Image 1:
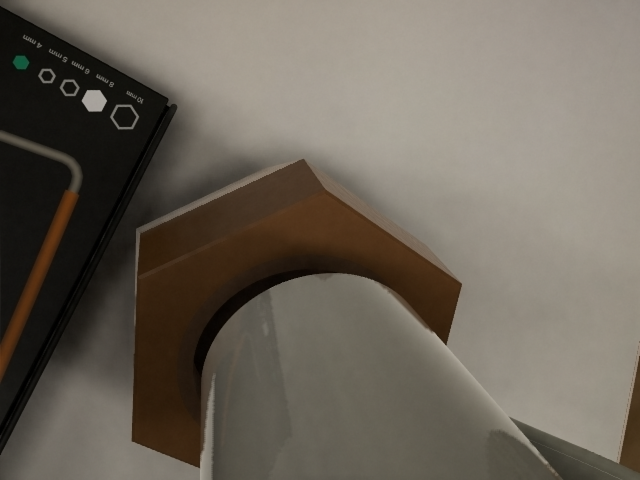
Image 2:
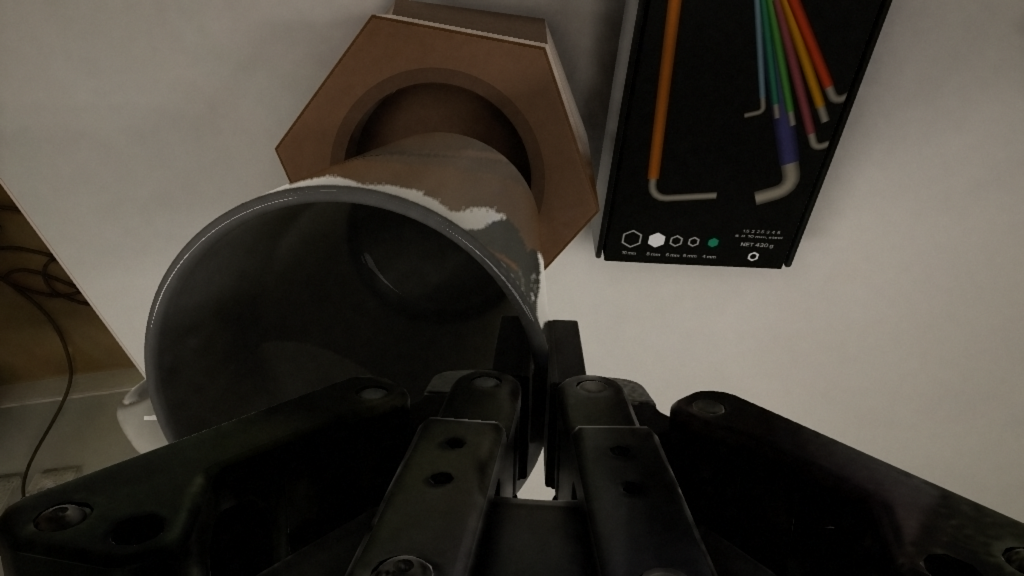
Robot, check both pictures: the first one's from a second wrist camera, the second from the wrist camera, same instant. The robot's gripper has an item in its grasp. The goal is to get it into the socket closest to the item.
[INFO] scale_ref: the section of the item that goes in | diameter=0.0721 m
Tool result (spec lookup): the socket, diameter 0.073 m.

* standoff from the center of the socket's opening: 26.9 mm
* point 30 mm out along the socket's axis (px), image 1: (318, 419)
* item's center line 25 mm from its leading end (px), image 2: (430, 250)
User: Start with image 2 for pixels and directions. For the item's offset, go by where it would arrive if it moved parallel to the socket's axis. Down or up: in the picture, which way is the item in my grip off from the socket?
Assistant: down
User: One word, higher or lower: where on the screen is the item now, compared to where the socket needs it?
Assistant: lower
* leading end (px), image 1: (318, 375)
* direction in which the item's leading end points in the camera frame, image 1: [-0.23, -0.41, 0.88]
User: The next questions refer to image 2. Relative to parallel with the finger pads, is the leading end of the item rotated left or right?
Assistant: right
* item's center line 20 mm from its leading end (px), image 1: (334, 419)
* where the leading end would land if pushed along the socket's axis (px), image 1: (300, 327)
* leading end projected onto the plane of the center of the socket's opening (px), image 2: (453, 212)
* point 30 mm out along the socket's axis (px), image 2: (422, 197)
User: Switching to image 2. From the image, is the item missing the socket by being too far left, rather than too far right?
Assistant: No
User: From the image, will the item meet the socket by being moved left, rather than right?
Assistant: Yes
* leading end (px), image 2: (442, 230)
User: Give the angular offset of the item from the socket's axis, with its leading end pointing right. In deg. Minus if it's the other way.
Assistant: 0
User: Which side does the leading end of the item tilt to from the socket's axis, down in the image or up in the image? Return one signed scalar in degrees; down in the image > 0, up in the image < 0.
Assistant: 0
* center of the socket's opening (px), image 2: (436, 180)
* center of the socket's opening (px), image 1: (299, 362)
